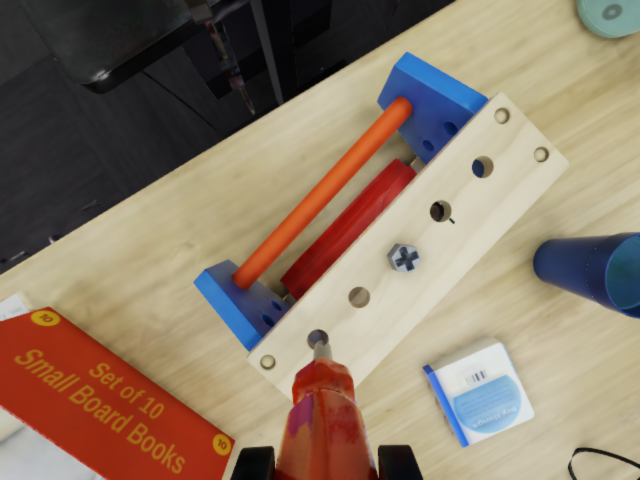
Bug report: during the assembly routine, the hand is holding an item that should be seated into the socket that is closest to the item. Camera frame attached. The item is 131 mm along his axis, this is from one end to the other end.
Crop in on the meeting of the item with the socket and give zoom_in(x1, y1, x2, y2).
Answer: zoom_in(270, 300, 370, 400)
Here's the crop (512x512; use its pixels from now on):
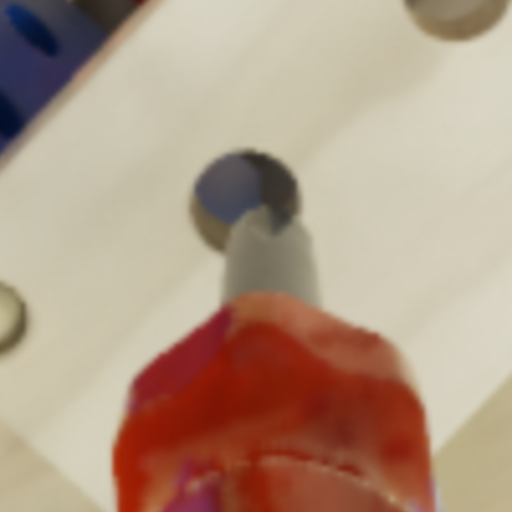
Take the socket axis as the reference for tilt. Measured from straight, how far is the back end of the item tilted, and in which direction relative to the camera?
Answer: 7°, toward the camera
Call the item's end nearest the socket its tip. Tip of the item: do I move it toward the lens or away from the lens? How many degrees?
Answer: Toward the lens, 7°
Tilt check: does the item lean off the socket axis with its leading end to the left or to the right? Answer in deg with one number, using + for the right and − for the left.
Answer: +1
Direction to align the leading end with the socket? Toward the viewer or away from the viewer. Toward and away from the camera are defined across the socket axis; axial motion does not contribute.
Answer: Away
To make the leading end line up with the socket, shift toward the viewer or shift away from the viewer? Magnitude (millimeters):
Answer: 5.9 mm away
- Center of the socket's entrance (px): (246, 204)
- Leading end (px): (268, 221)
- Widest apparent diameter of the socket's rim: 111 px
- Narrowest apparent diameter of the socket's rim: 106 px
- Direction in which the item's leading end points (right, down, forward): [0.00, 0.06, 1.00]
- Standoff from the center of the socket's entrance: 17.6 mm
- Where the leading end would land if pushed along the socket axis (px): (263, 160)
